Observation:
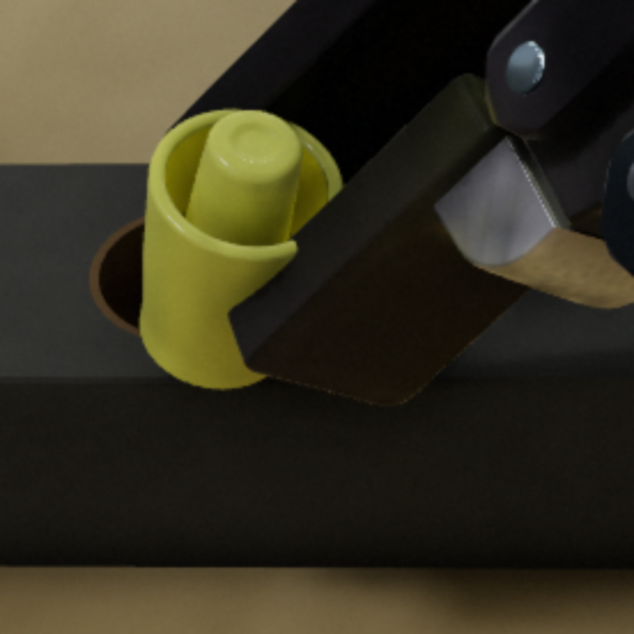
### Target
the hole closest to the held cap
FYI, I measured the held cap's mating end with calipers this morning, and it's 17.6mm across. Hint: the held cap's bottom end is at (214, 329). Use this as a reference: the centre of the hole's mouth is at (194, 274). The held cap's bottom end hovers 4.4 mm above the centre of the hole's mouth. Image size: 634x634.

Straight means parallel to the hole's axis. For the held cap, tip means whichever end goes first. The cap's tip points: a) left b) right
a
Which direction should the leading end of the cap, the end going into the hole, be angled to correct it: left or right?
right
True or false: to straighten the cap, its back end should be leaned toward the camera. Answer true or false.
false
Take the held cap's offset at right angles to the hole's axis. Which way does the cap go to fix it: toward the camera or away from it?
Away from the camera, 13.4 mm.
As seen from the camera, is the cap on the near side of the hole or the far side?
near
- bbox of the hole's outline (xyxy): [98, 212, 291, 339]
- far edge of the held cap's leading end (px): (213, 270)
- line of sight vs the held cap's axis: 39°
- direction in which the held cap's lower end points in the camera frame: [-0.13, 0.66, 0.73]
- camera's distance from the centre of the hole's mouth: 42.6 cm
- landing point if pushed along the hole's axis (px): (215, 363)
